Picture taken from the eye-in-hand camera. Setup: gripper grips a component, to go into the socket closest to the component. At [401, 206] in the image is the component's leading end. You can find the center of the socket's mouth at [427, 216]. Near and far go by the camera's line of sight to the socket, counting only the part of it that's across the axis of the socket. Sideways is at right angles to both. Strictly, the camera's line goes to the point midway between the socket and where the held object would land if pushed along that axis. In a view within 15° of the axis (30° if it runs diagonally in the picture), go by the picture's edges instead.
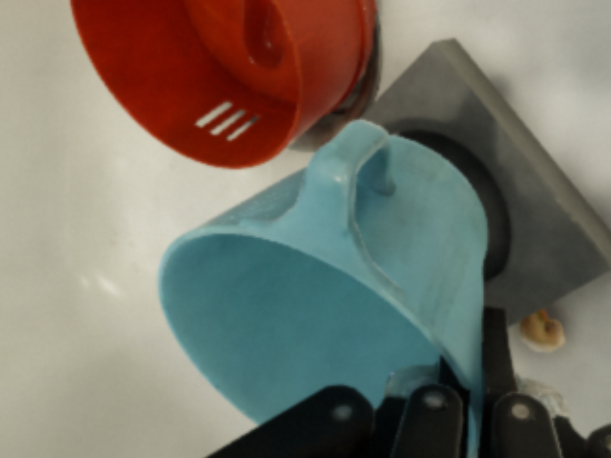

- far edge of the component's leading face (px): [353, 238]
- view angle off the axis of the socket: 38°
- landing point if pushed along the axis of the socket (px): [427, 188]

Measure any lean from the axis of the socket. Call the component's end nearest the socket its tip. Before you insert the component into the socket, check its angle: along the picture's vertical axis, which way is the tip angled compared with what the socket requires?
Up

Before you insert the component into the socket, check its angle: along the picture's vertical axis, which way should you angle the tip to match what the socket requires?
Down

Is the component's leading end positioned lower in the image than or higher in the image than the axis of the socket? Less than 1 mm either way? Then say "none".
higher

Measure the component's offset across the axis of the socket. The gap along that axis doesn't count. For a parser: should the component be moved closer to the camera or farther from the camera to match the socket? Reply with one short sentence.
It should be moved farther from the camera.

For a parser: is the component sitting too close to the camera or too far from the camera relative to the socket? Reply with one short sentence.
It is too close to the camera.
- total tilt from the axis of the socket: 20°
